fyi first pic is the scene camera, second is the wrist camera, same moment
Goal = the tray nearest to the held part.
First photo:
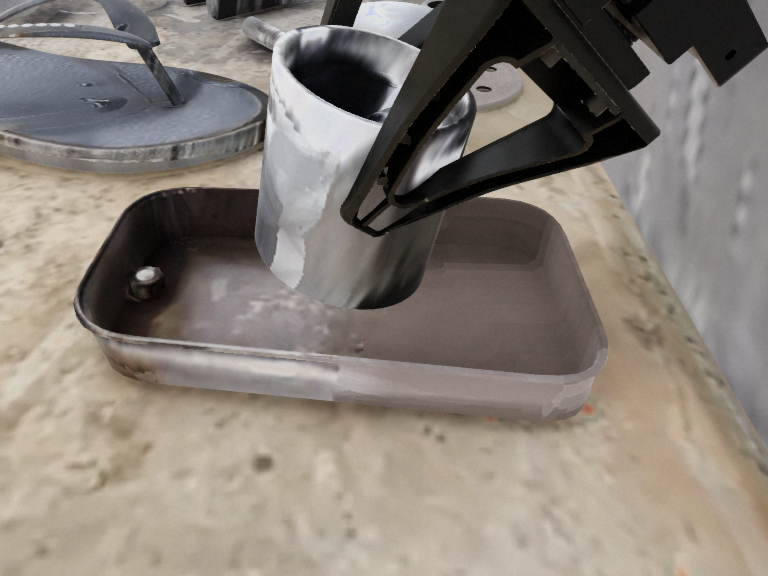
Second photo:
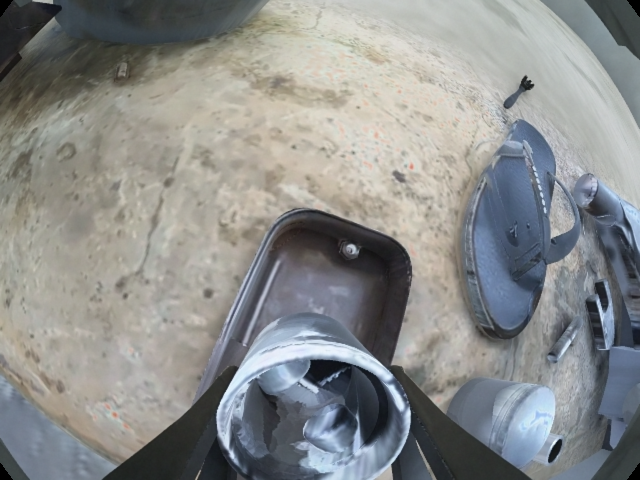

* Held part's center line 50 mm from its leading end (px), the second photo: (297, 423)
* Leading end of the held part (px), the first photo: (340, 249)
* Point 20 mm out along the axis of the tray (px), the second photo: (306, 373)
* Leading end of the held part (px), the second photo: (303, 367)
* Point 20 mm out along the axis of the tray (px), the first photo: (341, 216)
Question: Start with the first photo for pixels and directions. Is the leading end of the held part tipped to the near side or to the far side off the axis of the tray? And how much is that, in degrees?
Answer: Far side, 6°
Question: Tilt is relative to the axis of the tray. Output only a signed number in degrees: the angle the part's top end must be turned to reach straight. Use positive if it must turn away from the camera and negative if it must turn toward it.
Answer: 6
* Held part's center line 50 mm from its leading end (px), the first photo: (378, 121)
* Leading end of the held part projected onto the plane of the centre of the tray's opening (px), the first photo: (340, 265)
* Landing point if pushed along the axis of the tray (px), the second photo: (301, 364)
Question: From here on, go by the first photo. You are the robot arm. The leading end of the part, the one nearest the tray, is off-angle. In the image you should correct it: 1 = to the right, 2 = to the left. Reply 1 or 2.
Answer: 1
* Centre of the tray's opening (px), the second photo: (301, 364)
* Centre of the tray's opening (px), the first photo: (341, 265)
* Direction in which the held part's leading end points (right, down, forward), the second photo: [-0.02, 0.08, 1.00]
